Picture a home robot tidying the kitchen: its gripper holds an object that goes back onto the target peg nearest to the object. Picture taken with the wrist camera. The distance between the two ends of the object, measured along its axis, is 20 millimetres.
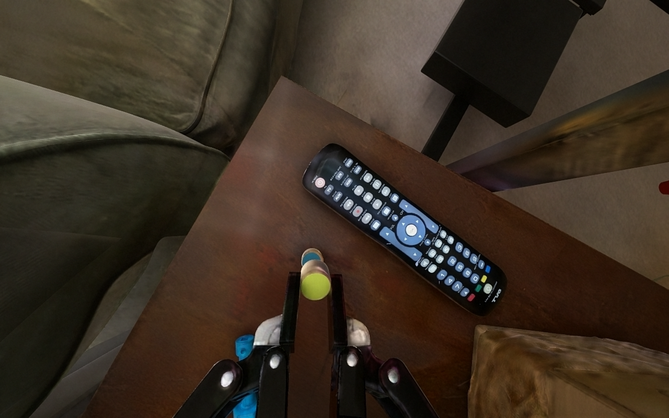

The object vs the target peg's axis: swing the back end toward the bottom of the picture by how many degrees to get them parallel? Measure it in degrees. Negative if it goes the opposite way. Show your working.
Leading end at (314, 272)
10 mm back along its center line: (315, 278)
If it were straight, that would be at (315, 275)
The difference has a component of 3.1 px toward the bottom of the picture
At about 1.65 px/mm, that's 3.1 / 1.65 = 1.9 mm
Its back end leans asin(1.9 / 10) = 11° that way, so its leading end points toward the top of the picture
Answer: -11

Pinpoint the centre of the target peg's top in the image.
(312, 261)

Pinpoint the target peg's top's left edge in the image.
(301, 261)

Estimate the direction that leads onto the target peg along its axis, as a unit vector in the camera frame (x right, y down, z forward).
[-0.13, 0.08, 0.99]

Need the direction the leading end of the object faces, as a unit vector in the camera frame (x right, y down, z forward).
[-0.12, -0.11, 0.99]

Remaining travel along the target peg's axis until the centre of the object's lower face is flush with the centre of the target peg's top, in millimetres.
Unclear when looking along the axis: probably 24 to 43 mm. A side view would settle it.

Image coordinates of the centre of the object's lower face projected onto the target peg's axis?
(314, 269)

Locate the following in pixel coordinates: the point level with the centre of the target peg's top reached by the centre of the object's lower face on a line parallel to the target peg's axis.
(313, 263)
